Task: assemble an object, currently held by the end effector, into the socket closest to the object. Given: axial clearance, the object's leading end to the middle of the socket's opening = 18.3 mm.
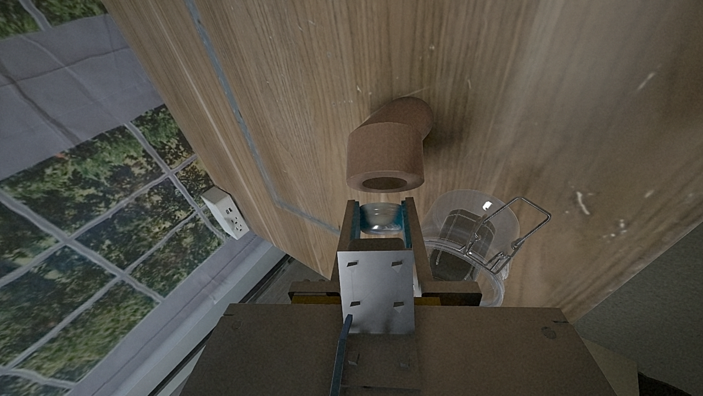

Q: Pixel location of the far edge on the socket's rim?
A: x=384, y=189

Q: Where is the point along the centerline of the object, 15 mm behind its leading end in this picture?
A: x=381, y=226

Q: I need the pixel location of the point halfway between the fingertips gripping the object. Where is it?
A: x=380, y=210

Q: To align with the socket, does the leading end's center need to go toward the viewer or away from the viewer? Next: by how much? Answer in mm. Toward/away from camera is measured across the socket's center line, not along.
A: Unclear from this view: somewhere between 13.0 mm toward and 1.0 mm toward. I'd look again from closer, or from another side.

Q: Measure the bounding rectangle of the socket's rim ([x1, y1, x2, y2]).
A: [362, 177, 407, 189]

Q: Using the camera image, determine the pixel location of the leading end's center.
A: x=380, y=207

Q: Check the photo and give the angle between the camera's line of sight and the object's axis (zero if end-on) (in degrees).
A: 77

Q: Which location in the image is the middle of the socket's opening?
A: x=384, y=183

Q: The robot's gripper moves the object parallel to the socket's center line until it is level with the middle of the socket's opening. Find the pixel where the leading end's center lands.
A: x=380, y=185

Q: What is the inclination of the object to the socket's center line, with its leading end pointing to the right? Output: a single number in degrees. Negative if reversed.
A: -1

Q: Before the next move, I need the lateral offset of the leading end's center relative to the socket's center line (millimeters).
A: 4.6
